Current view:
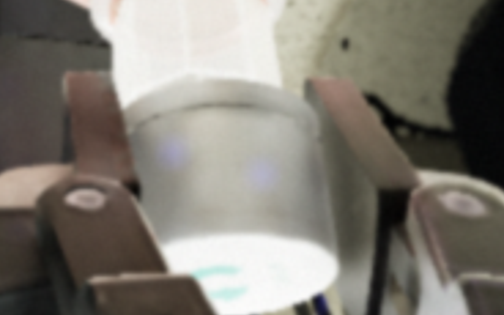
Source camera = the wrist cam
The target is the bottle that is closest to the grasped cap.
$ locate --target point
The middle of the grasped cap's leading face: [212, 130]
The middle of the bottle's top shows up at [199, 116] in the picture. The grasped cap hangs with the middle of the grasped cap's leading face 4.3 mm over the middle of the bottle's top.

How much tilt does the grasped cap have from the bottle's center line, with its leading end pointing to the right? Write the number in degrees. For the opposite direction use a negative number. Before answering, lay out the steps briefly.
Leading end at [212, 130]
20 mm back along its center line: [227, 259]
If it were straight, that would be at [227, 254]
The difference has a component of 1.1 px to the left
At about 7.28 px/mm, that's 1.1 / 7.28 = 0.2 mm
Its back end leans asin(0.2 / 20) = 1° that way, so its leading end points to the right
So: 1

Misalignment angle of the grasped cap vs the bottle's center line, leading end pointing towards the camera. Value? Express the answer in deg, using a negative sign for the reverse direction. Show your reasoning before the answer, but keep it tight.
If it were straight, the grasped cap would be seen about 58° from end-on
It's seen about 62° from end-on
Its back end leans 62 - 58 = 4° further from the camera, so its leading end points nearer to the camera
So: 4

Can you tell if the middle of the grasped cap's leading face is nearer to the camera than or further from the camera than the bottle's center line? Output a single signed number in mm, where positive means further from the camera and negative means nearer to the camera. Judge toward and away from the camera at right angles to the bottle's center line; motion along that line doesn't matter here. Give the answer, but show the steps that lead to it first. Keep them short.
Leading end at [212, 130], bottle at [199, 116]
Gap along the axis ≈ 4.3 mm
Pushed straight on, it lands at [209, 107]
Its miss has a component of 8.9 px nearer to the camera
Scale that way ≈ 3.61 px/mm
Offset = 8.9 / 3.61 = 2.5 mm
So: -2.5

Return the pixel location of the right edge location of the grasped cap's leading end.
[318, 121]
